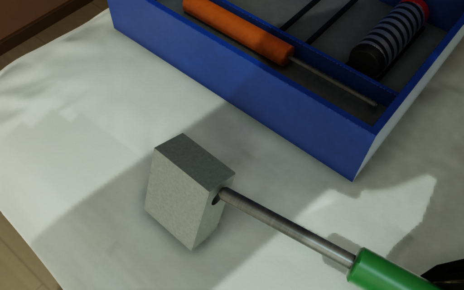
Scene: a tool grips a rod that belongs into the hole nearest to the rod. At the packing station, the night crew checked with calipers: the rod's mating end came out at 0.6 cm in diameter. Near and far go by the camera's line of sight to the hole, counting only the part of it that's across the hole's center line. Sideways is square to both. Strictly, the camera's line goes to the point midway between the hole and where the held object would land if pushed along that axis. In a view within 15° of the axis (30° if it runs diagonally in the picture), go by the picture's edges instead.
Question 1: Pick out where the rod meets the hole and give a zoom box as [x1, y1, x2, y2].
[180, 160, 280, 260]
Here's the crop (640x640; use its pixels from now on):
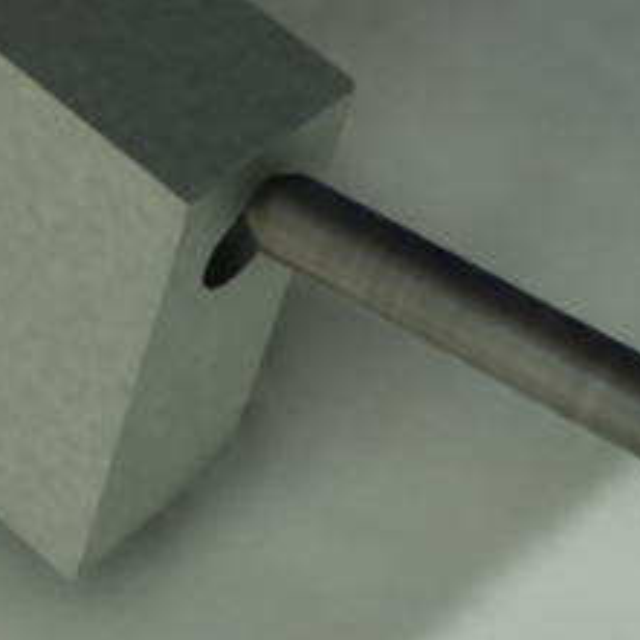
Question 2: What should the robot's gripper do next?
Swing the rod's tail end 10 degrees toward the bottom of the picture and 5 degrees nearer to the camera, pivoting on its leading end. Move the rod 2.7 mm toward the bottom of the picture and 4.9 mm further from the camera. Then slide it straight in.
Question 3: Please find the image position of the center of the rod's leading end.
x=256, y=199
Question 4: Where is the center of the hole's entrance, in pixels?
x=243, y=241
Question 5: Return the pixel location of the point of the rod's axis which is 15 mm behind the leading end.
x=454, y=305
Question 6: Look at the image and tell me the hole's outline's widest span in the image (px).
121 px
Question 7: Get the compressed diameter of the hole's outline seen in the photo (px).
38 px
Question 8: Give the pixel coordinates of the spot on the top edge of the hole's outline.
x=280, y=193
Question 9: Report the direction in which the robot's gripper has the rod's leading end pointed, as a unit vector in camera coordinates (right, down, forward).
[-0.86, -0.43, 0.26]
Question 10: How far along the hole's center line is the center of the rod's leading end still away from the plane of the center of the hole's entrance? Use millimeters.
0.5 mm
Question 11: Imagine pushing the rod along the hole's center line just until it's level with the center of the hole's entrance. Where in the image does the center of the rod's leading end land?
x=250, y=194
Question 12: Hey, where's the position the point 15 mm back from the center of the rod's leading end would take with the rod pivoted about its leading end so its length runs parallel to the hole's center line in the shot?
x=429, y=336
